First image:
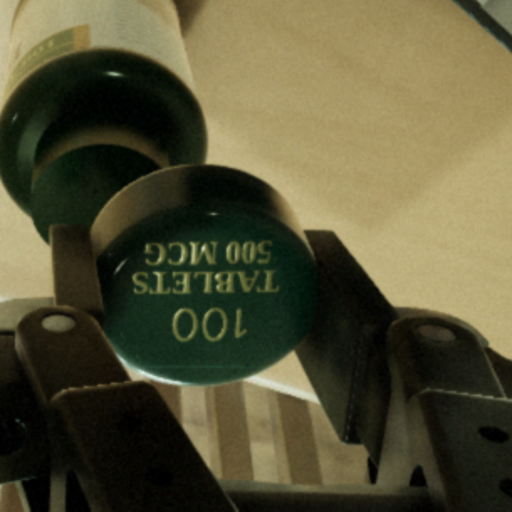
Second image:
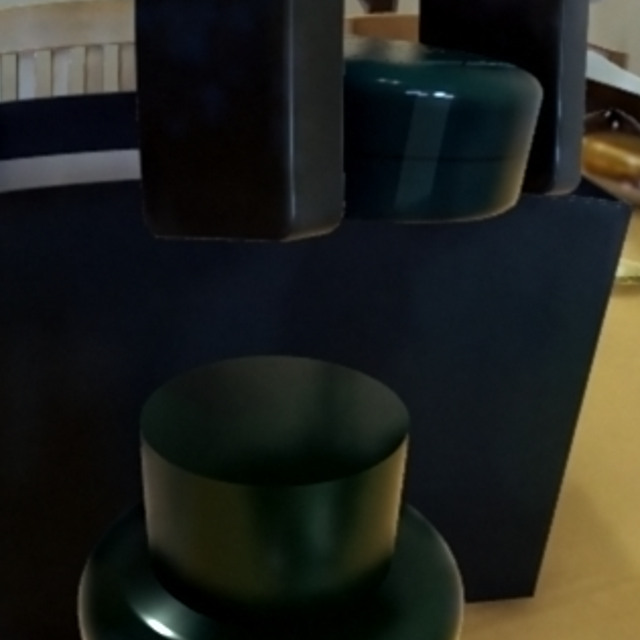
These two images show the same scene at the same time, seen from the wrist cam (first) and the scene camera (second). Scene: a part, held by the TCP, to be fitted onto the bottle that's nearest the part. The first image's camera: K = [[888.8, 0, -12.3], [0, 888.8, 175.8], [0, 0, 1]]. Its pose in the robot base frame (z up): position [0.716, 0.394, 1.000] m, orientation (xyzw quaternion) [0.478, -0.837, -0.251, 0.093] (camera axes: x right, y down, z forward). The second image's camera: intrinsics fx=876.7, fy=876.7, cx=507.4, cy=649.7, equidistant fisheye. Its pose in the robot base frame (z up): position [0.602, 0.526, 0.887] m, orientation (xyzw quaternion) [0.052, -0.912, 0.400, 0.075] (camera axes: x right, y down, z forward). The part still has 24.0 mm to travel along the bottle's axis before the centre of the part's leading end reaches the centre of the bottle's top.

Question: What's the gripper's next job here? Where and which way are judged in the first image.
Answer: Shift the part 16.4 mm left and 3.1 mm to the far side. Then guide it straight on.

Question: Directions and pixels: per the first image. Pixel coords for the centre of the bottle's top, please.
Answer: (102, 207)

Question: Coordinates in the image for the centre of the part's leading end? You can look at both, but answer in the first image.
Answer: (192, 253)

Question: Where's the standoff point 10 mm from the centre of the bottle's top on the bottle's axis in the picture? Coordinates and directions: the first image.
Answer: (103, 233)

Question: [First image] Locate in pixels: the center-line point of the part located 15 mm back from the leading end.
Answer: (202, 305)

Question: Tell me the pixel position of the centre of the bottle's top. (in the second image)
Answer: (275, 412)

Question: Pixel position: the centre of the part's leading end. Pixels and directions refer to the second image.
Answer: (350, 176)

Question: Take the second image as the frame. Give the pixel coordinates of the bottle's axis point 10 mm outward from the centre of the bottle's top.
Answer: (279, 331)

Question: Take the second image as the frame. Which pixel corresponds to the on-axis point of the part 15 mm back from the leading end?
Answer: (367, 54)

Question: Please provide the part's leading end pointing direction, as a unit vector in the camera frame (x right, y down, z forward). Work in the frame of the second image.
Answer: [-0.19, 0.72, 0.67]

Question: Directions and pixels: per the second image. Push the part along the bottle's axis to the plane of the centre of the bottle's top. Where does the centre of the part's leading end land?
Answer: (331, 357)

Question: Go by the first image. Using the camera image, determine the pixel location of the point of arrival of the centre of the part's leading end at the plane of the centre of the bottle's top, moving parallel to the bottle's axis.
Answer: (179, 186)

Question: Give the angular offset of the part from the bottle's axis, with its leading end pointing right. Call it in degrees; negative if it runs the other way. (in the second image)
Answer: -1

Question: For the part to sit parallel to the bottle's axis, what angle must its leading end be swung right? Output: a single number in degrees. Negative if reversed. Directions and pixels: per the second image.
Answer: 1
